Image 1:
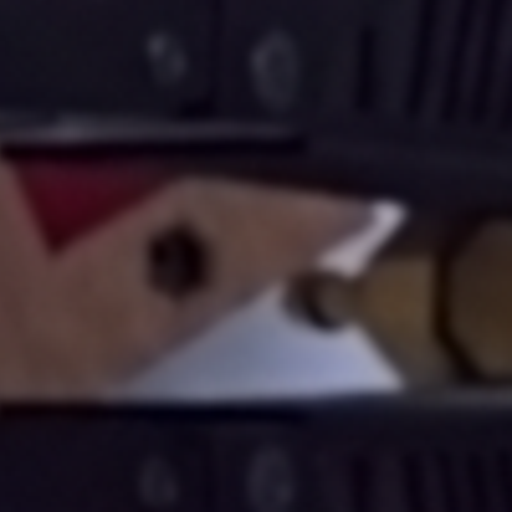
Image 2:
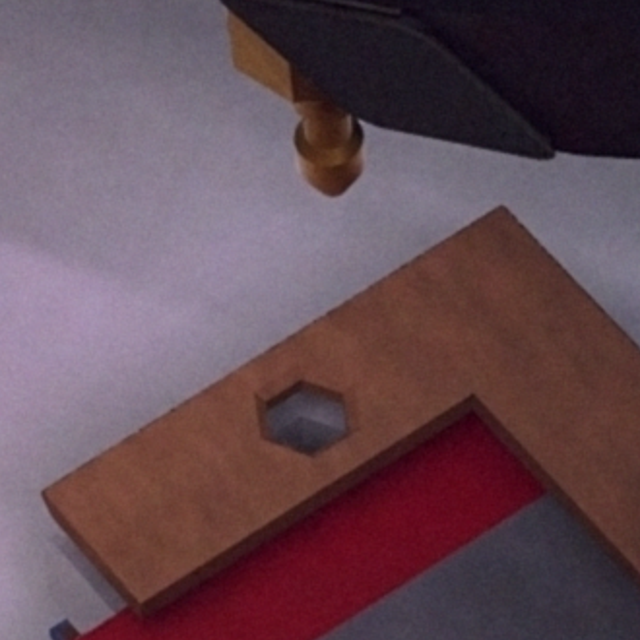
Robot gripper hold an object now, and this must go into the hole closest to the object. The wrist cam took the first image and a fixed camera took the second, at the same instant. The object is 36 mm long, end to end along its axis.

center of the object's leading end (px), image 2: (333, 186)
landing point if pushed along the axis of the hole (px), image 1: (155, 294)
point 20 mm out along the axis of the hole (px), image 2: (306, 283)
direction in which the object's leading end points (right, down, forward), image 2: [0.11, 0.55, 0.83]
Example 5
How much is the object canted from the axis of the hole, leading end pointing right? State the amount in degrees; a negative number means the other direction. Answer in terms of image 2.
3
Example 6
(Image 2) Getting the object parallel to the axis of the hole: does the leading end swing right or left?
left
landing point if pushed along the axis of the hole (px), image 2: (333, 379)
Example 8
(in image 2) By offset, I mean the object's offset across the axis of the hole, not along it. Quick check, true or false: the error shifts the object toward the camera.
False
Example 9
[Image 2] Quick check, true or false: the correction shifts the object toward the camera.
True
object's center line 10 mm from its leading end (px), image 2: (327, 122)
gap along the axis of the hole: 30.0 mm
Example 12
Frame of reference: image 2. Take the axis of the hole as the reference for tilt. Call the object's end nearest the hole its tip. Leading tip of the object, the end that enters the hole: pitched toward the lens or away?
Away
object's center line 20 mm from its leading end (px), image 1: (404, 300)
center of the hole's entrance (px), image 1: (180, 265)
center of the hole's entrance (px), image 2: (306, 410)
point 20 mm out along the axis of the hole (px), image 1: (266, 268)
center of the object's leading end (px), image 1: (288, 301)
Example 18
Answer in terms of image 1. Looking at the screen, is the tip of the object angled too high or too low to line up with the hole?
Too low
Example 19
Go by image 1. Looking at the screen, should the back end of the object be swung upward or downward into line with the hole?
downward
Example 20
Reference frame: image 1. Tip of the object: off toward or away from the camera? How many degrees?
Toward, 3°
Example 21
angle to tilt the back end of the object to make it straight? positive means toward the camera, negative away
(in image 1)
+3°
